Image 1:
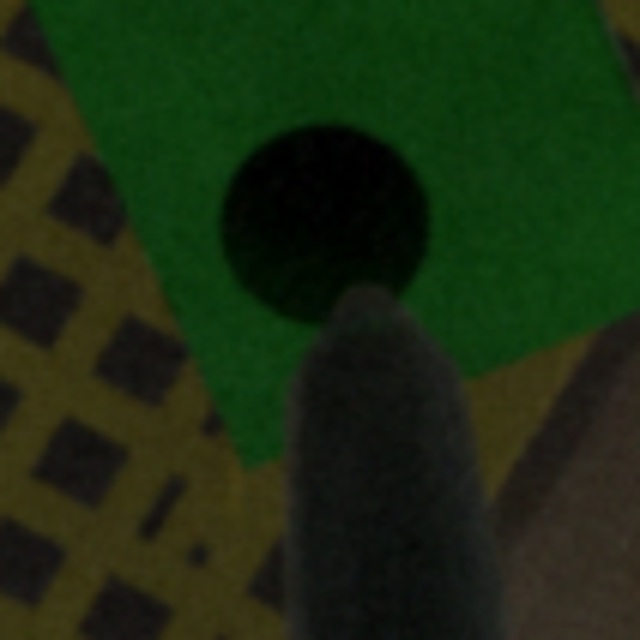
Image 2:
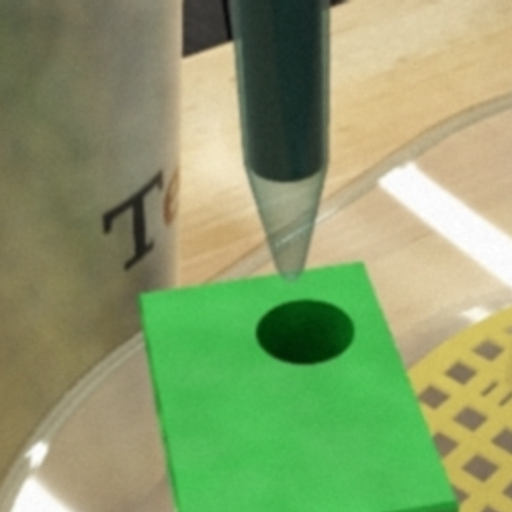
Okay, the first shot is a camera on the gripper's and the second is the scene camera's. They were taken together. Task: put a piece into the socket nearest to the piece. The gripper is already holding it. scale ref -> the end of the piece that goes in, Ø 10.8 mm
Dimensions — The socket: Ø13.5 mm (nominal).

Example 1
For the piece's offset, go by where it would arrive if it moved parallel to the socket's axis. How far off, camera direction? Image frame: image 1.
3.3 mm too far from the camera.
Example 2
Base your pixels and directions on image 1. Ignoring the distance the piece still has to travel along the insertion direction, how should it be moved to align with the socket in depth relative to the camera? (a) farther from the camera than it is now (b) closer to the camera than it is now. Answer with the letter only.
b
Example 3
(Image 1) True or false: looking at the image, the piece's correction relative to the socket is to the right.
False
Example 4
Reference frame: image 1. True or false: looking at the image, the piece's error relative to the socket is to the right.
True
